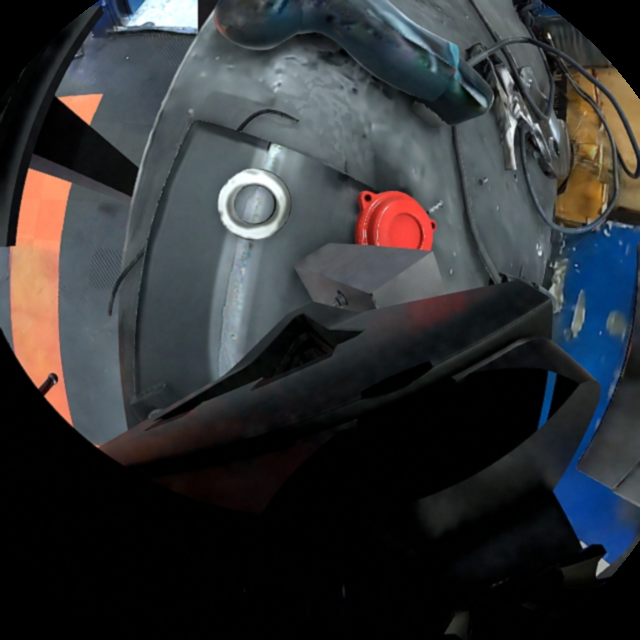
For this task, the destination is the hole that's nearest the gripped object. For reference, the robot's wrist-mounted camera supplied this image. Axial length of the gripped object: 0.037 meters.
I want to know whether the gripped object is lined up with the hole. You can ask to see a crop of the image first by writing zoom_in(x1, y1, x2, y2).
zoom_in(310, 240, 410, 340)
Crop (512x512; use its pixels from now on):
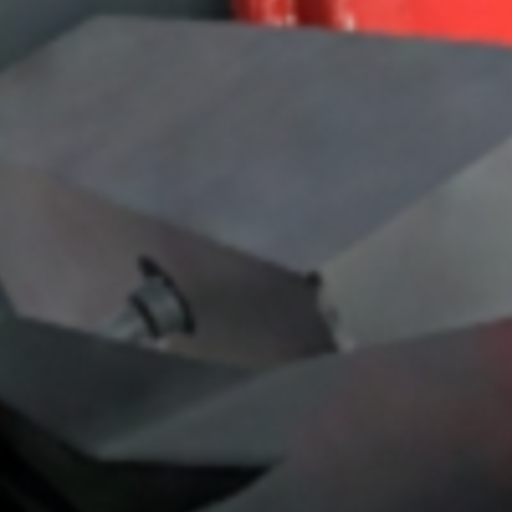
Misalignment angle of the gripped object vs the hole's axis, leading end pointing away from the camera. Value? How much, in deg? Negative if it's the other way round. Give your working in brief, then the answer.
If it were straight, the gripped object would be seen about 75° from end-on
It's seen about 75° from end-on
Its rear end leans 75 - 75 = 0°
So: 0
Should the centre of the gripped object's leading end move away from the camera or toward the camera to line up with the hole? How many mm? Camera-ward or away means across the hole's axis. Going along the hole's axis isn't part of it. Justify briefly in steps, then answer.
Leading end at (173,298), hole at (166,295)
Gap along the axis ≈ 1.7 mm
Pushed straight in, it lands at (192,285)
Its miss has a component of 27.3 px toward the camera
Scale that way ≈ 3.46 px/mm
Offset = 27.3 / 3.46 = 7.9 mm
So: away, 7.9 mm
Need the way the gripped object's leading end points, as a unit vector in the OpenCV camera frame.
[0.83, -0.54, 0.13]
